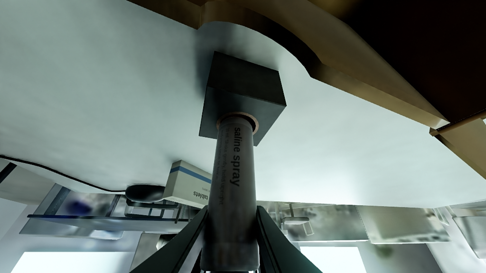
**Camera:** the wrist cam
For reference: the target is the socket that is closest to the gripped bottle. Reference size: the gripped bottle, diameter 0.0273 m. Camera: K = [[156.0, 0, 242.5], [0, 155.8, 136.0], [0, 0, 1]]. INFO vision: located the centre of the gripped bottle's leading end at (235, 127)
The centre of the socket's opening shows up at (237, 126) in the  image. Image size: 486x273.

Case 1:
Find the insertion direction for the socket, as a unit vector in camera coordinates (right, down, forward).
[0.00, -0.81, 0.59]
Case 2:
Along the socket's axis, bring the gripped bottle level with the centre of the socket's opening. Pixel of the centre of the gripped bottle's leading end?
(235, 126)
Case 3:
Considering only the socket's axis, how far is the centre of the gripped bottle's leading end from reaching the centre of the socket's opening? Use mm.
1 mm
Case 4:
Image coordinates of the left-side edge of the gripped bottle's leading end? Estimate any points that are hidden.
(219, 127)
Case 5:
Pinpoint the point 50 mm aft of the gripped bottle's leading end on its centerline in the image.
(233, 186)
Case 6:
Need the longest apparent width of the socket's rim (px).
37 px
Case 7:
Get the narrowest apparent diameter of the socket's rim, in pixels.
23 px
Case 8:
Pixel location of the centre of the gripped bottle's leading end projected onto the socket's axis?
(237, 127)
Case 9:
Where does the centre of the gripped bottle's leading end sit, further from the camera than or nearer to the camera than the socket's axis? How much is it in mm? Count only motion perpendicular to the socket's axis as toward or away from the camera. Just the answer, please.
0 mm
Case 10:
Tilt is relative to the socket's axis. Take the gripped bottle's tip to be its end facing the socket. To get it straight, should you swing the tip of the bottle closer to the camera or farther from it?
closer
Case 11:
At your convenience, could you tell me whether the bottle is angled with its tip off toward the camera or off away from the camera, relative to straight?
Away
